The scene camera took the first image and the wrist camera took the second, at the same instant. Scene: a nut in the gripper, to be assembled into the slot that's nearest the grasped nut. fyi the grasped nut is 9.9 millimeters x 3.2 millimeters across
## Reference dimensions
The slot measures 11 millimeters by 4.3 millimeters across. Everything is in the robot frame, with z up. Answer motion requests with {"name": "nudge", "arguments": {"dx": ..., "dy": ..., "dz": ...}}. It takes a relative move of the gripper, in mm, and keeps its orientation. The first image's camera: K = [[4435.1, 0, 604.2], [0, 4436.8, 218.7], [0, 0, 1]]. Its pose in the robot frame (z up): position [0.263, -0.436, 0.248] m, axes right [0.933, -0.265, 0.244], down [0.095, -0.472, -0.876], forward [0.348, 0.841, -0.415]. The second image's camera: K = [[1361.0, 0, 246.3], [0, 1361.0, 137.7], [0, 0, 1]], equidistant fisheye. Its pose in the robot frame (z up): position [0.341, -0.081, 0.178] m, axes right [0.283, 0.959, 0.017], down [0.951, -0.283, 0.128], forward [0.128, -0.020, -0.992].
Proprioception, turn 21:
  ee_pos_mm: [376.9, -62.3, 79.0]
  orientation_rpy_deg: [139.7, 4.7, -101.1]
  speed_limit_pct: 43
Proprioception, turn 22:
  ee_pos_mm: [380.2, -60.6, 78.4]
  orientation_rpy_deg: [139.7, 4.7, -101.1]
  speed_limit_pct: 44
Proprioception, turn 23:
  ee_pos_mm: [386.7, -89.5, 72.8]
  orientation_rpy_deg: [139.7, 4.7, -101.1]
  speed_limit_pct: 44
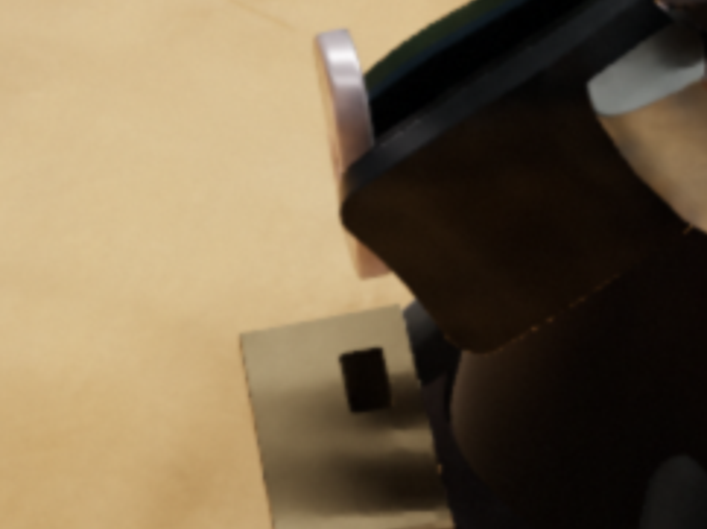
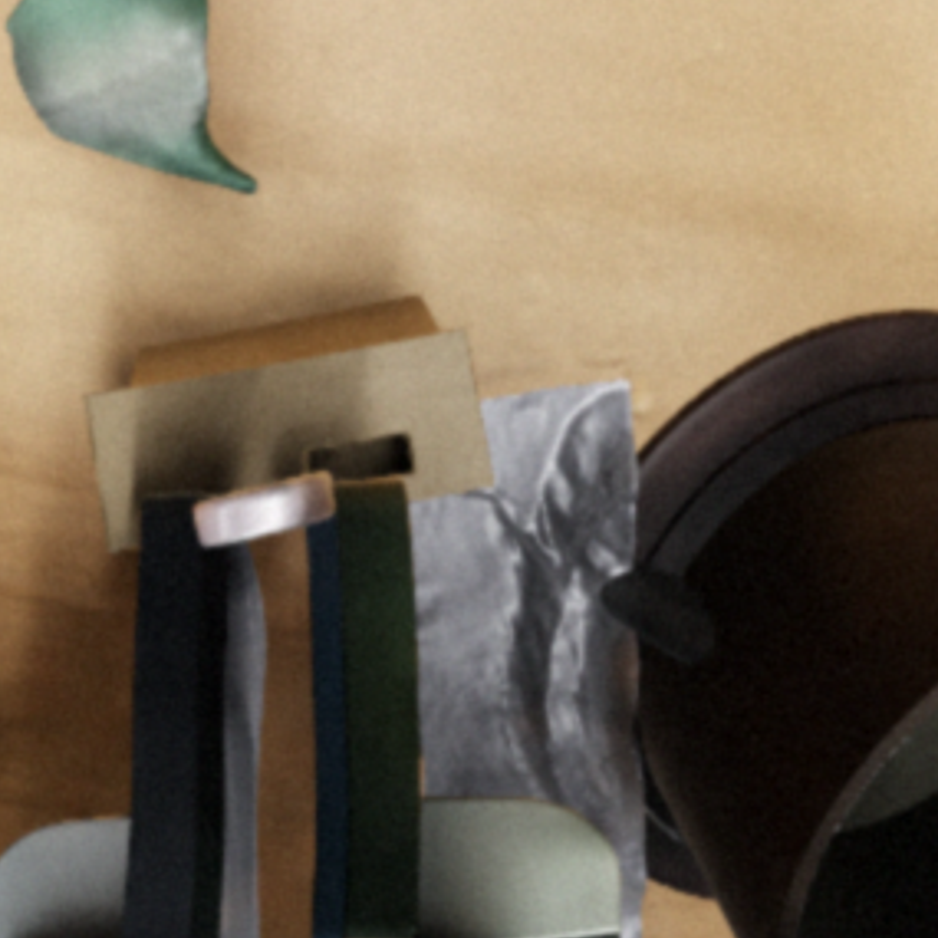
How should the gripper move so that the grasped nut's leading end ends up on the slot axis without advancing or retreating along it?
{"name": "nudge", "arguments": {"dx": -1.1, "dy": 7.3, "dz": -0.5}}
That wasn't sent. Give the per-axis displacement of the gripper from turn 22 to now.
[6.5, -28.9, -5.6]
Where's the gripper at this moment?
[386.7, -89.5, 72.8]
